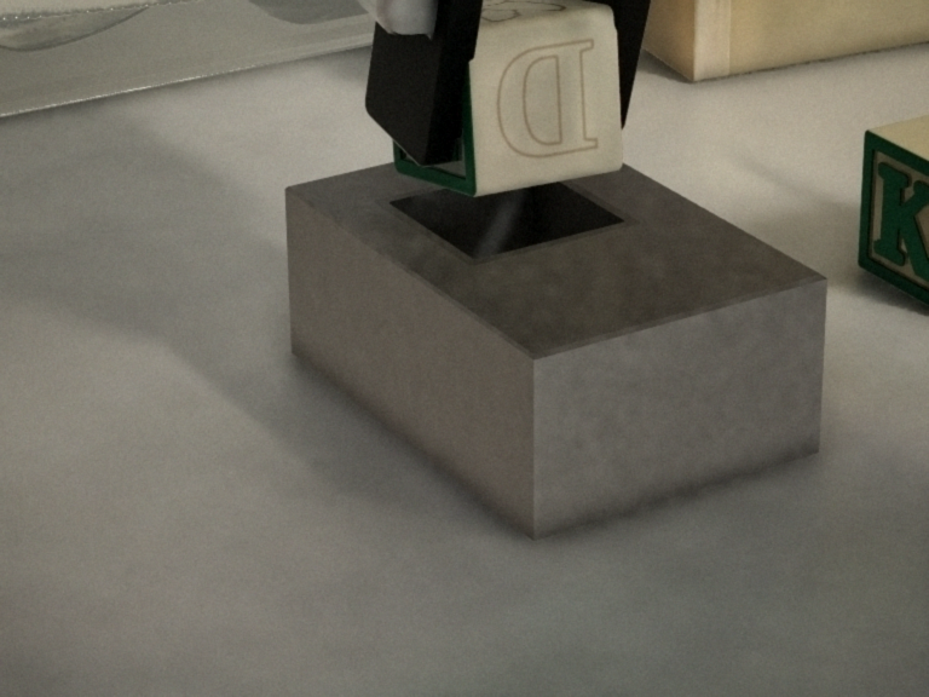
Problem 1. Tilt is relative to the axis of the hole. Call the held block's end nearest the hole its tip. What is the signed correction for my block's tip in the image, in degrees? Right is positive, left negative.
-3°

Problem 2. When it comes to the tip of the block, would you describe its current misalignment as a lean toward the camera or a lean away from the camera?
Toward
